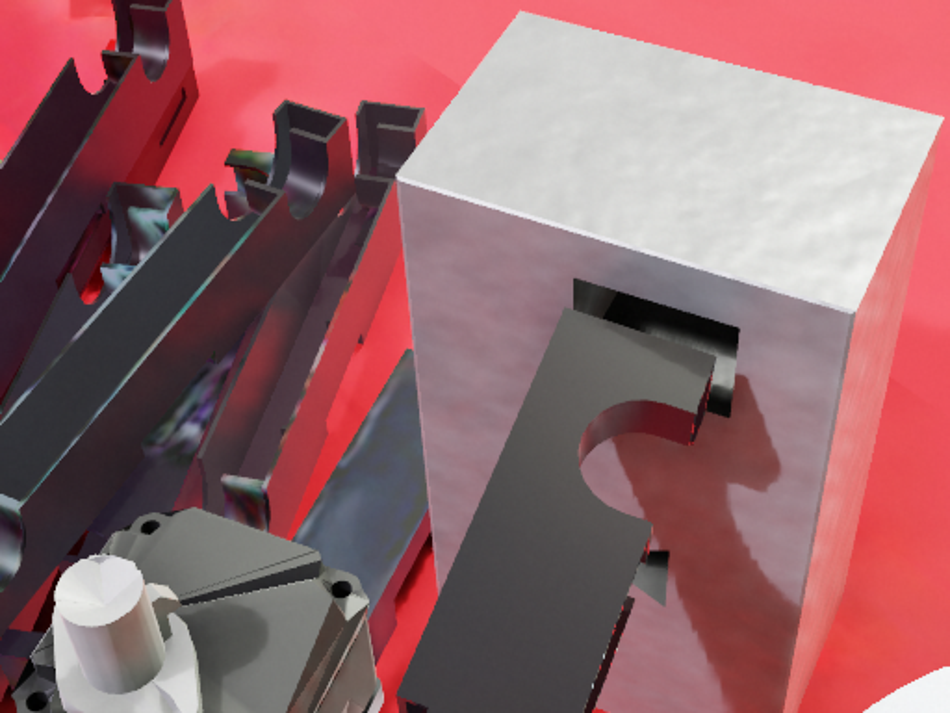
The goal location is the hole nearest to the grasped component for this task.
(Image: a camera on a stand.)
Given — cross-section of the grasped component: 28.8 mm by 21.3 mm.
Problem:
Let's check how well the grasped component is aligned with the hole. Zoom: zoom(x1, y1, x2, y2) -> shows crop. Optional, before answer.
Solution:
zoom(270, 153, 830, 713)
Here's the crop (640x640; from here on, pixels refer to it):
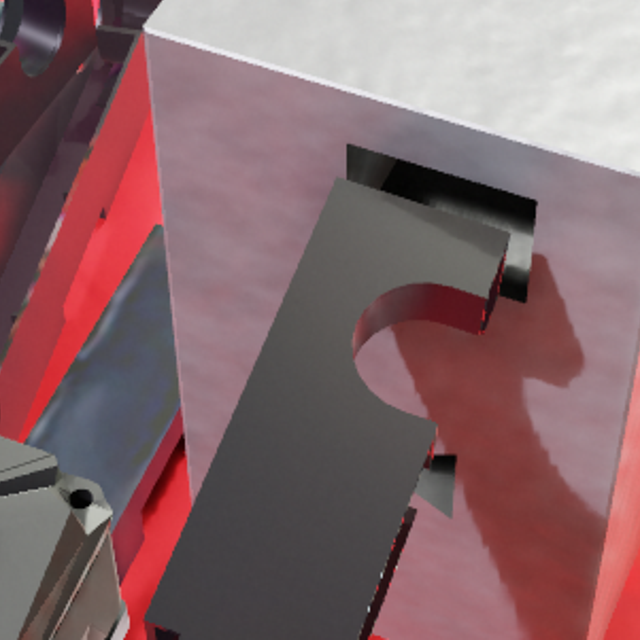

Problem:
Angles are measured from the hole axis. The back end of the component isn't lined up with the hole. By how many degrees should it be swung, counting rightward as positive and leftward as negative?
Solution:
-6°

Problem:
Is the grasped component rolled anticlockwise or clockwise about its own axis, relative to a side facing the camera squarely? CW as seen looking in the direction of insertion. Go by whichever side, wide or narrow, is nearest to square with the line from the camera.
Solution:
Anticlockwise

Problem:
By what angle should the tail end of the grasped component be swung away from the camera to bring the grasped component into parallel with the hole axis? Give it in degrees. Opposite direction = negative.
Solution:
-10

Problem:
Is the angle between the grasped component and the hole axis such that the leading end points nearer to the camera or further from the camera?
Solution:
Nearer

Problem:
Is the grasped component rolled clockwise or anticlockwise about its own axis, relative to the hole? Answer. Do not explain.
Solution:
Clockwise

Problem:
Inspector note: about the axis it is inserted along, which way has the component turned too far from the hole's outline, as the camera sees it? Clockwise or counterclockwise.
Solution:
clockwise
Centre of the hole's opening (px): [437, 224]
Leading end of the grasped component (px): [418, 238]
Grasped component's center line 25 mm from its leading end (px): [366, 367]
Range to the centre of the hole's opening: 31.5 cm
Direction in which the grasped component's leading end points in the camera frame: [0.37, -0.81, 0.46]
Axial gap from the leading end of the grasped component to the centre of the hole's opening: 5 mm
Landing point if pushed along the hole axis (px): [431, 216]
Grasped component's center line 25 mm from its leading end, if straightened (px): [357, 348]
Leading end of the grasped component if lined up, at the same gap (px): [425, 246]
